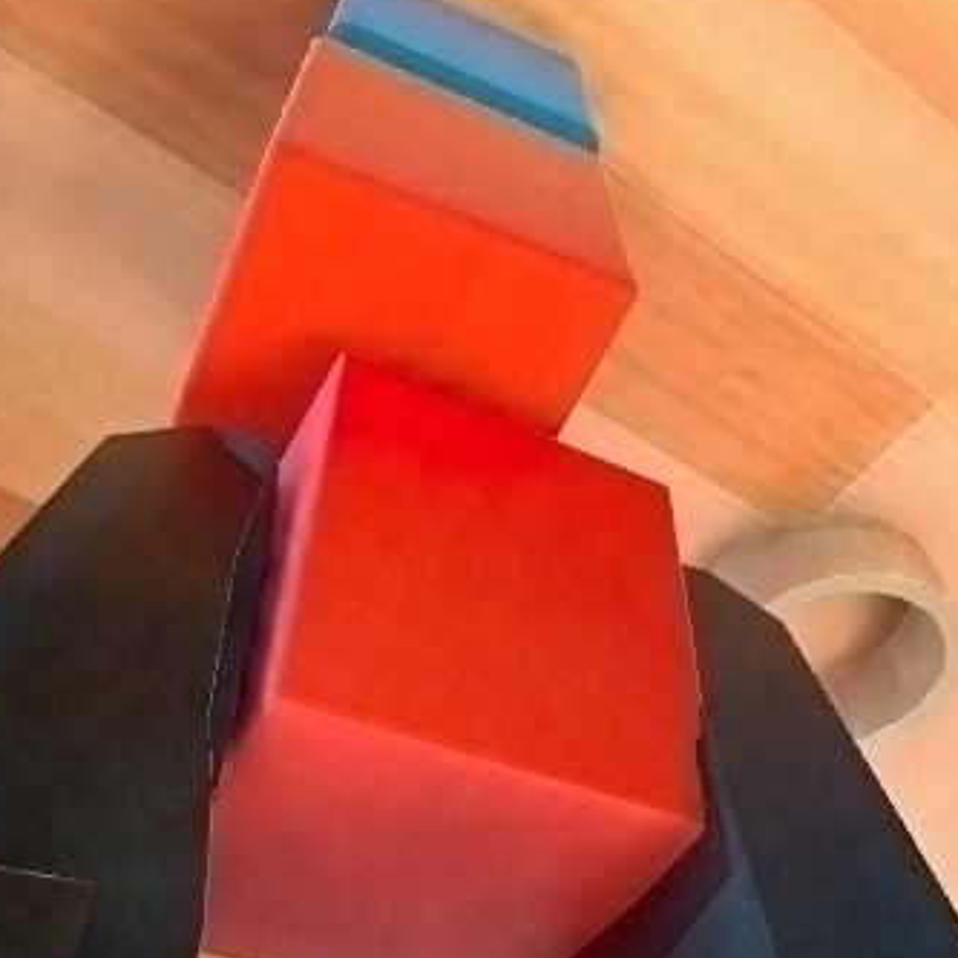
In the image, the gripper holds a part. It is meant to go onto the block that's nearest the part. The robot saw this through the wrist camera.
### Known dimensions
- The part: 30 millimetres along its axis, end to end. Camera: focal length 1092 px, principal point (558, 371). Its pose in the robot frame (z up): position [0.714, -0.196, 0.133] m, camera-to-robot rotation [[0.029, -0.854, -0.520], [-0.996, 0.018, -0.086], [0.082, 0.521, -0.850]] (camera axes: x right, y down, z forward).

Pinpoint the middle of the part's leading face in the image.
(433, 535)
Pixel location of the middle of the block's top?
(327, 520)
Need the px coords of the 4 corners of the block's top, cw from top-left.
(267, 139), (646, 290), (368, 780), (65, 709)
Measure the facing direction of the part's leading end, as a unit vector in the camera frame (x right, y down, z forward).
[-0.03, -0.61, 0.79]
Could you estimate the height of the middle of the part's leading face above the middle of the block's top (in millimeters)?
1.8
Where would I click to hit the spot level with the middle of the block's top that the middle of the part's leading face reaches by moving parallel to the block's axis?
(434, 522)
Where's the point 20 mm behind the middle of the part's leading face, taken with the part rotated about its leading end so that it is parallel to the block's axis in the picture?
(429, 722)
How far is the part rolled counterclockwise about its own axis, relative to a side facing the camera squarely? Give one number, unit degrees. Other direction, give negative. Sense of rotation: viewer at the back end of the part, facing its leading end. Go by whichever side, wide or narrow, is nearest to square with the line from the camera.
-23
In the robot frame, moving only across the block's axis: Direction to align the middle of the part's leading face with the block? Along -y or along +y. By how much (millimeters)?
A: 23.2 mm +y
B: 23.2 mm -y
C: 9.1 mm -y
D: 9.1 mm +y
D
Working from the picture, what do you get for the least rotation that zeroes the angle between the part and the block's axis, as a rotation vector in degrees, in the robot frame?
[3, 6, 0]
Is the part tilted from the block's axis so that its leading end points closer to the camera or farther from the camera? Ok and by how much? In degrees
6° closer
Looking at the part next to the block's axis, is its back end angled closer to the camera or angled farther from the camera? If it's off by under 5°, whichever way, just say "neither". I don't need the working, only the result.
Farther
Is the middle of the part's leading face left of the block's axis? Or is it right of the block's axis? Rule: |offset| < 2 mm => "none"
Right
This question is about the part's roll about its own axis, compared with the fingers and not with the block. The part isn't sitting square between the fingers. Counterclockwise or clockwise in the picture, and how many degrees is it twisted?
Clockwise, 6°
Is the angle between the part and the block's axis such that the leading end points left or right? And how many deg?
2° right
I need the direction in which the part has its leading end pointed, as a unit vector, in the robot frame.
[0.11, -0.05, -0.99]
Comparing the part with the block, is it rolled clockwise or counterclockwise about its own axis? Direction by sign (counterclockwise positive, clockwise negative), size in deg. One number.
-4
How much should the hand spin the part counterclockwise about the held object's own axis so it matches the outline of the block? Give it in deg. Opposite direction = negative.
+4
